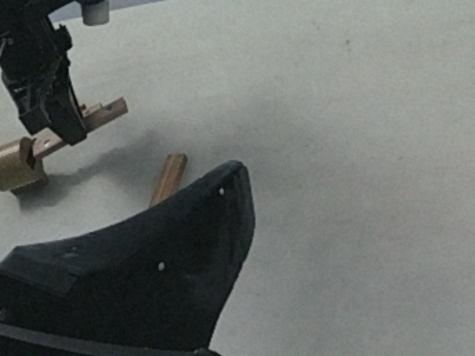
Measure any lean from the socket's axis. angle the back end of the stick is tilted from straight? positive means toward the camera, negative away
-12°
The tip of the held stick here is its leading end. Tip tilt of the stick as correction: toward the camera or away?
As correction, the tip should be tilted 12° away from the camera.
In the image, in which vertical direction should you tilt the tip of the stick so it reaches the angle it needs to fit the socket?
Up
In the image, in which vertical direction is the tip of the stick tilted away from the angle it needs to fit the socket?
Down
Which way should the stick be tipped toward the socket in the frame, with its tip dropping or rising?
rising
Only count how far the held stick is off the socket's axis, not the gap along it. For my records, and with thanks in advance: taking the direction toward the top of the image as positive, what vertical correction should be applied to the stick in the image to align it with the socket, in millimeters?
-3.3 mm
